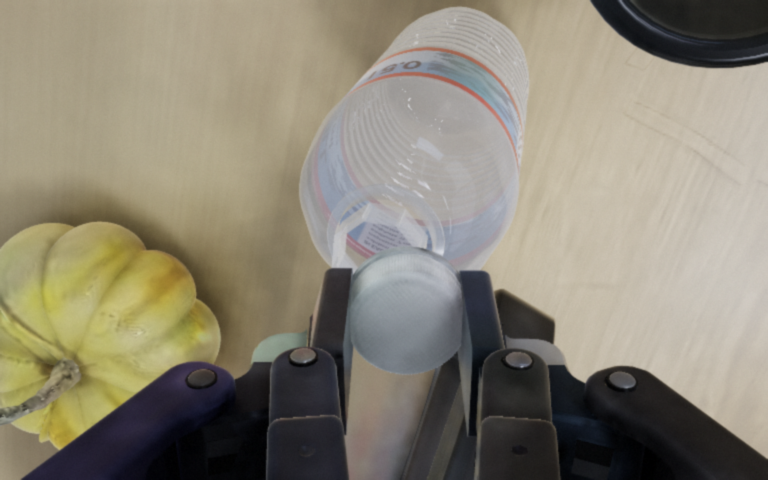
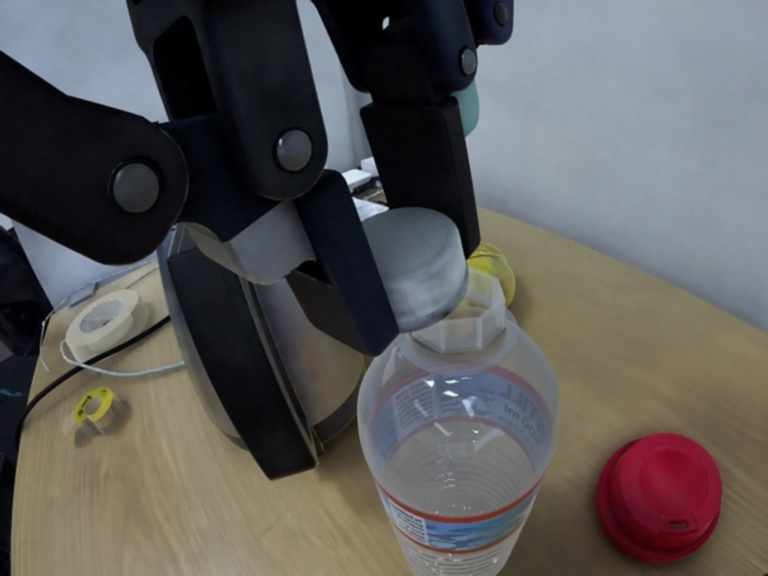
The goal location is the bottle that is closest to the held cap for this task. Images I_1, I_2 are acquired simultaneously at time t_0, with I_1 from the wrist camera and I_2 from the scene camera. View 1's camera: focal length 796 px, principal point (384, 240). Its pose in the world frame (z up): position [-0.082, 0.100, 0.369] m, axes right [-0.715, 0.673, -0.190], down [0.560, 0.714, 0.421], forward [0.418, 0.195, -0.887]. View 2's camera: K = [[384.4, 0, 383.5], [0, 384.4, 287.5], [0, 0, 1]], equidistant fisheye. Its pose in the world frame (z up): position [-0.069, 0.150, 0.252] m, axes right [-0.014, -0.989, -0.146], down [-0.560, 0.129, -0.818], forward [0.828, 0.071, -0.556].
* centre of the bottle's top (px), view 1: (376, 259)
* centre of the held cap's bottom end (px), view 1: (406, 299)
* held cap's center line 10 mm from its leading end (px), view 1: (407, 321)
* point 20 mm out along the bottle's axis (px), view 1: (358, 299)
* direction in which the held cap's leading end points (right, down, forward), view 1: [0.01, -0.42, 0.91]
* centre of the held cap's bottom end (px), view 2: (405, 284)
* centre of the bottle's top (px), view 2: (455, 292)
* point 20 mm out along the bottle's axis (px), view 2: (450, 214)
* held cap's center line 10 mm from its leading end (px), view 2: (394, 250)
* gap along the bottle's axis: 4.4 mm
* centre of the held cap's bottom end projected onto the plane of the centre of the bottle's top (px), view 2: (407, 300)
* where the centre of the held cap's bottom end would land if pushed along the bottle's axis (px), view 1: (409, 290)
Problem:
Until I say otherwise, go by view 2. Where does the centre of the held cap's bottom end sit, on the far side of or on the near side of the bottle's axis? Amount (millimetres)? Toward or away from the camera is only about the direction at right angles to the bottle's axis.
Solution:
1.3 mm to the near side
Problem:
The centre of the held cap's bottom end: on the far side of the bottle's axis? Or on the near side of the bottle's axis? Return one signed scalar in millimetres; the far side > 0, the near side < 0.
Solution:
-1.3
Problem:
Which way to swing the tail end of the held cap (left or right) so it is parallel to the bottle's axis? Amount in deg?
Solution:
6 degrees right
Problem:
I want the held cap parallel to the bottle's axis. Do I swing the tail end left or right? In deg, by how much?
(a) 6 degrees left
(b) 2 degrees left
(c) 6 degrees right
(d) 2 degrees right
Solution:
c
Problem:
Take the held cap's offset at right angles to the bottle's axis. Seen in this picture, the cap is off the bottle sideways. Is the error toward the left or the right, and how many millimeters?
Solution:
Toward the left, 11.3 mm
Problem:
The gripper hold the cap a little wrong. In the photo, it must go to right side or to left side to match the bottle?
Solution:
Right side
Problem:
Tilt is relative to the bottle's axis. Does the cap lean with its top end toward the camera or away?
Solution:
toward
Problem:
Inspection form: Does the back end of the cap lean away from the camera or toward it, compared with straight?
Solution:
The back end leans 8° toward the camera.
